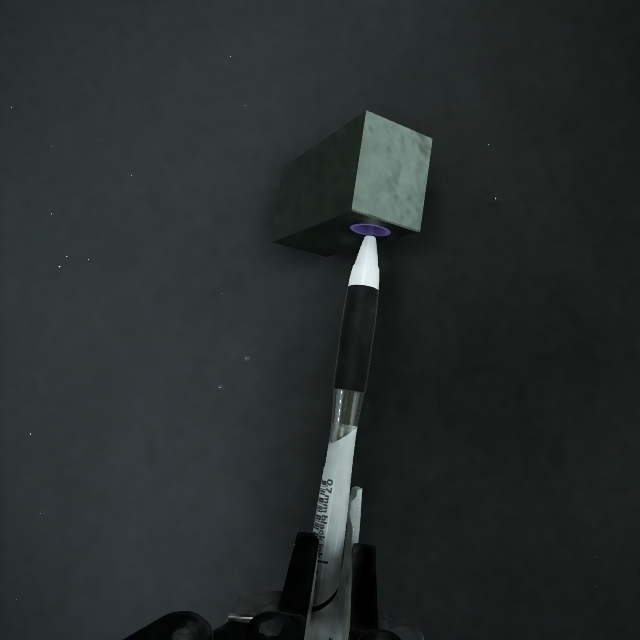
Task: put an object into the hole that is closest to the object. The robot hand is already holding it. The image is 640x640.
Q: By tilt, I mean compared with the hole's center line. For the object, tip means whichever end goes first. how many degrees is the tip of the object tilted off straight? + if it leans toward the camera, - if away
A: -5°
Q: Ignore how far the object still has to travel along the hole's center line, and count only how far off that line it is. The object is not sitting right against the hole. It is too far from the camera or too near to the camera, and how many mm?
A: Too near to the camera, by 2.2 mm.
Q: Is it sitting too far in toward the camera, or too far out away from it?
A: Too far in toward the camera
